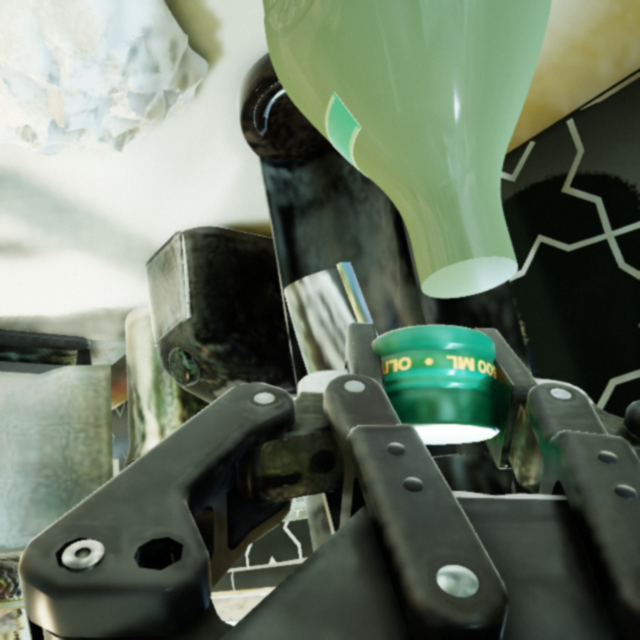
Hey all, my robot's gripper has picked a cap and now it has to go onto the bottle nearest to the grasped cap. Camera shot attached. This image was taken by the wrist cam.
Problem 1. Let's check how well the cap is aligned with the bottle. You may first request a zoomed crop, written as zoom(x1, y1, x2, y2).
zoom(210, 140, 540, 470)
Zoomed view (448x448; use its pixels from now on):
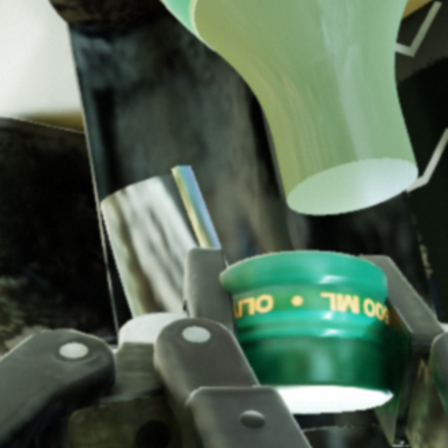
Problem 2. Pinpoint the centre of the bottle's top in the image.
(351, 188)
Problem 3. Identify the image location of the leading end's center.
(300, 276)
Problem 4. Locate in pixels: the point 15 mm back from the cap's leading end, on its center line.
(302, 355)
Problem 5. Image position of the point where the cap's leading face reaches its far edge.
(308, 299)
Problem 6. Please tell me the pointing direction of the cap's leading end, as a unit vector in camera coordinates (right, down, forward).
[0.03, -0.94, 0.35]
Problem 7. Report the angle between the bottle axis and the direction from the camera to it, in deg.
69
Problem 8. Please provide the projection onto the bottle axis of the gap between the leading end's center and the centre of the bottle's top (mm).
16
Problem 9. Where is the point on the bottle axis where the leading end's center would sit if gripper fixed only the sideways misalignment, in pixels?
(370, 264)
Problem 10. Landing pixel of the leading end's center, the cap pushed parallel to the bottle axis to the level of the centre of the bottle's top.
(283, 200)
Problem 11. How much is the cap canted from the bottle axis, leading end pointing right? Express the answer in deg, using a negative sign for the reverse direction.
9
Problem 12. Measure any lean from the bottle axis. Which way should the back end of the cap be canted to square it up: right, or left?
It should be canted right.
